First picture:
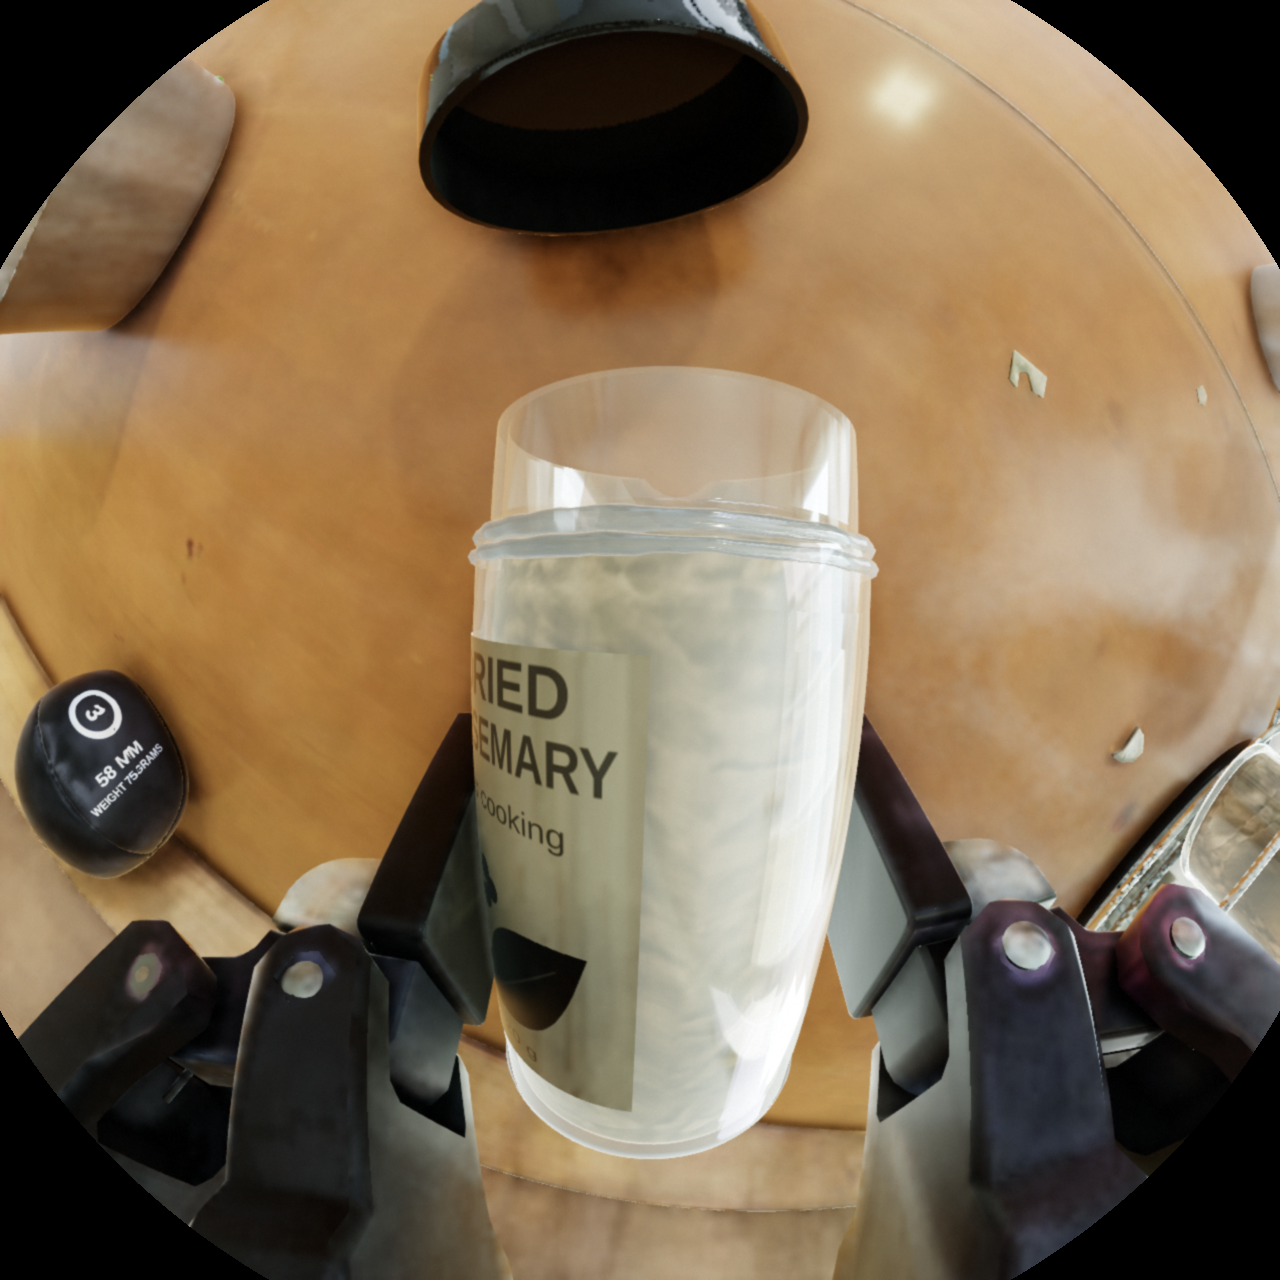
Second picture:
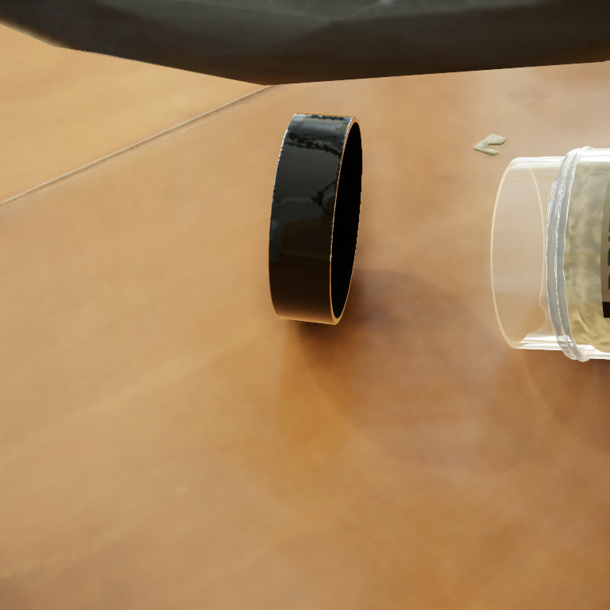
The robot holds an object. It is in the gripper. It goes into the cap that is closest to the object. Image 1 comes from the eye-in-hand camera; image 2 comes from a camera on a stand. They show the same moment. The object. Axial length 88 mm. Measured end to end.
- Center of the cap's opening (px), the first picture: (617, 154)
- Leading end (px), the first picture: (676, 442)
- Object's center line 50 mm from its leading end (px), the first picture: (660, 863)
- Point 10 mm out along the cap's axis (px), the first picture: (630, 219)
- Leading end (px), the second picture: (519, 253)
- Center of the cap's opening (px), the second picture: (347, 220)
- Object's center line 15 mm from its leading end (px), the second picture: (590, 253)
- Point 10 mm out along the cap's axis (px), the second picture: (394, 225)
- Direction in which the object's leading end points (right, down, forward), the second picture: [-0.90, -0.03, 0.44]
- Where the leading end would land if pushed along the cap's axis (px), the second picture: (347, 236)
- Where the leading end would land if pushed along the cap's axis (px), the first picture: (626, 172)
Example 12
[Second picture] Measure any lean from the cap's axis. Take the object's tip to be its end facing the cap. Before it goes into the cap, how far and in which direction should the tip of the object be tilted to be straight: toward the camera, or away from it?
17° toward the camera
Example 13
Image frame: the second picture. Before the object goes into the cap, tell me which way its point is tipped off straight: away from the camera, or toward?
Away
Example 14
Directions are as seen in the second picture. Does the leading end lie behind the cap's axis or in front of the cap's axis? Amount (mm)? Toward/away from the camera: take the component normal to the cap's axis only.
Behind, 3 mm
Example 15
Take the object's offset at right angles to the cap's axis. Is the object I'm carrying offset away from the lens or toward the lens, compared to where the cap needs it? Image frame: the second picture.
It's offset away from the lens.
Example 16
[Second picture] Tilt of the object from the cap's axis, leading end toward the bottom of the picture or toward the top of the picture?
Down
